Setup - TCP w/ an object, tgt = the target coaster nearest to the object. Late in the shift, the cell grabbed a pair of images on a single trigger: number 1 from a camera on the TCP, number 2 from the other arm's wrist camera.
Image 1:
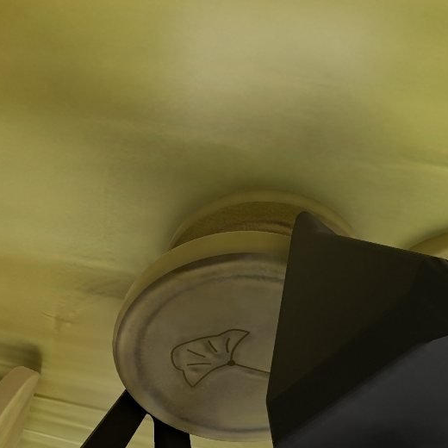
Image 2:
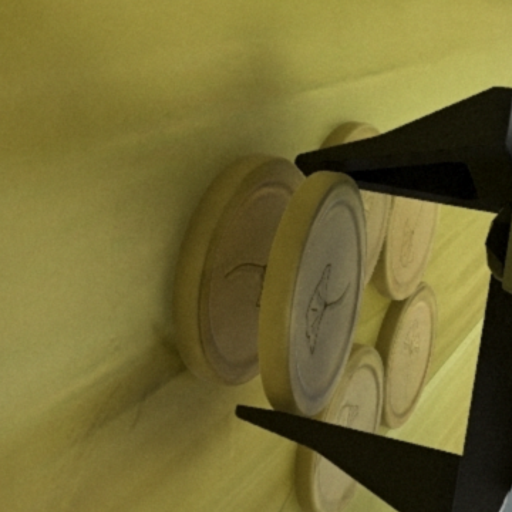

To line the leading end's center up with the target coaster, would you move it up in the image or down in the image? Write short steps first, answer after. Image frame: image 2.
Leading end at (305, 290), target coaster at (262, 270)
Gap along the axis ≈ 20.0 mm
Pushed straight on, it lands at (252, 279)
Its miss has a component of 10.1 px down in the image
Scale that way ≈ 3.0 px/mm
Offset = 10.1 / 3.0 = 3.4 mm
Answer: Up
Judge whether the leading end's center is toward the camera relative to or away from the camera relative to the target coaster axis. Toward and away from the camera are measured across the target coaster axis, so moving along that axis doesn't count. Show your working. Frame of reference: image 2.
Image 2: leading end at (305, 290), target coaster at (262, 270)
Image 1: leading end at (243, 335), target coaster at (264, 292)
Let g be the gap along the axis, d the offset away from image 2's camera, and s the offset downward in image 2
s ≈ 3.4 mm
In image 2 it looks 15.2 mm out along the axis: 0.89 g + 0.46 d = 15.2
In image 1 it looks -6.6 mm across the axis (right is positive): 0.84 d - 0.54 s = -6.6
Solving: g = 20.0 mm, d = -5.7 mm
Answer: Toward
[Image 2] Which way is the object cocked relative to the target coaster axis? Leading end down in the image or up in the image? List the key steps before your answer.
Leading end at (305, 290)
10 mm back along its center line: (334, 295)
If it were straight, that would be at (333, 297)
The difference has a component of 2.1 px up in the image
At about 3.13 px/mm, that's 2.1 / 3.13 = 0.7 mm
Its back end leans asin(0.7 / 10) = 4° that way, so its leading end points down in the image
Answer: Down
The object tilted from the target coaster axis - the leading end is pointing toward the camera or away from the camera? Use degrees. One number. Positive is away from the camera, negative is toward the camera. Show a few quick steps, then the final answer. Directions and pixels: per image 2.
Leading end at (305, 290)
10 mm back along its center line: (334, 295)
If it were straight, that would be at (333, 297)
The difference has a component of 1.2 px away from the camera
At about 1.18 px/mm, that's 1.2 / 1.18 = 1.0 mm
Its back end leans asin(1.0 / 10) = 6° that way, so its leading end points toward the camera
Answer: -6
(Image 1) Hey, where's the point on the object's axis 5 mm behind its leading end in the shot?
(244, 348)
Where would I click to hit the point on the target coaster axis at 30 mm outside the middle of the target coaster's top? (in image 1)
(264, 366)
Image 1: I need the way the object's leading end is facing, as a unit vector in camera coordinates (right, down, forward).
[0.01, -0.37, 0.93]
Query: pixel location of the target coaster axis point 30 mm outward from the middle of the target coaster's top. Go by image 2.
(342, 288)
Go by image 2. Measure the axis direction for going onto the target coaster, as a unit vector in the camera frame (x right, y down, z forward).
[-0.93, -0.15, 0.34]
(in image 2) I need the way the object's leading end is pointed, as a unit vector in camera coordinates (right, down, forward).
[-0.97, -0.11, 0.23]
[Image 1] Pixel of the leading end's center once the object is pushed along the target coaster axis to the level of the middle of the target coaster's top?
(246, 291)
